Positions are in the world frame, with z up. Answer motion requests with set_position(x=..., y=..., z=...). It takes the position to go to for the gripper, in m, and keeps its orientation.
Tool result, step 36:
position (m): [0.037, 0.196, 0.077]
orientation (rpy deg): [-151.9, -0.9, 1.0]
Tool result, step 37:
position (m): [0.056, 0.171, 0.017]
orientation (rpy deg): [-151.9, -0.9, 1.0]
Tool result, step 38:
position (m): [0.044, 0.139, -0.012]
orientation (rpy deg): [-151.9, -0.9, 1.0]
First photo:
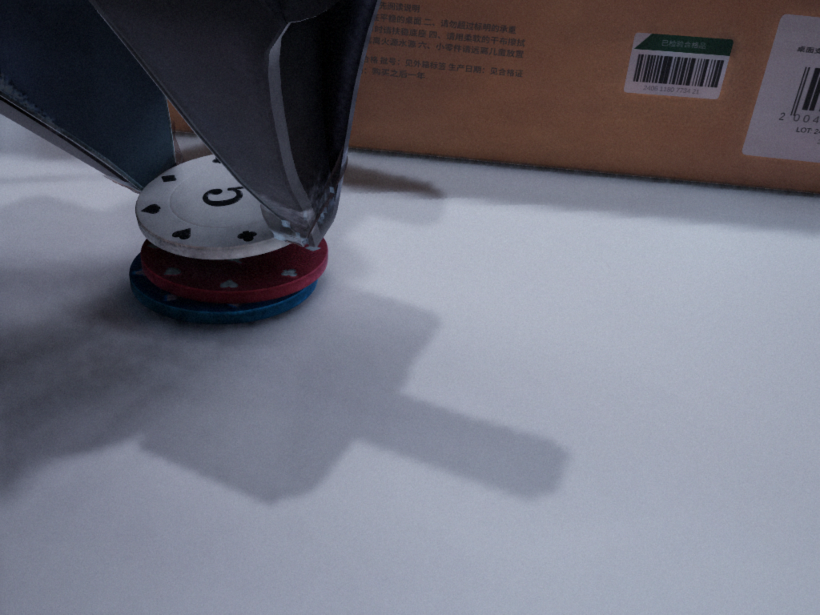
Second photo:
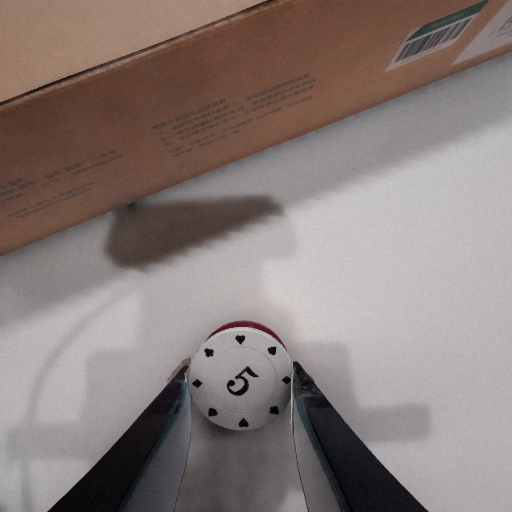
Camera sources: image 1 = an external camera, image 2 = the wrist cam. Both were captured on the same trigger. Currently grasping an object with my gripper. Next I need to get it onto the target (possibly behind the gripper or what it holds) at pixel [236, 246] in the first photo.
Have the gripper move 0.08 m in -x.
set_position(x=-0.036, y=0.139, z=-0.012)
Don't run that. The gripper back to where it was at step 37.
set_position(x=0.056, y=0.171, z=0.017)
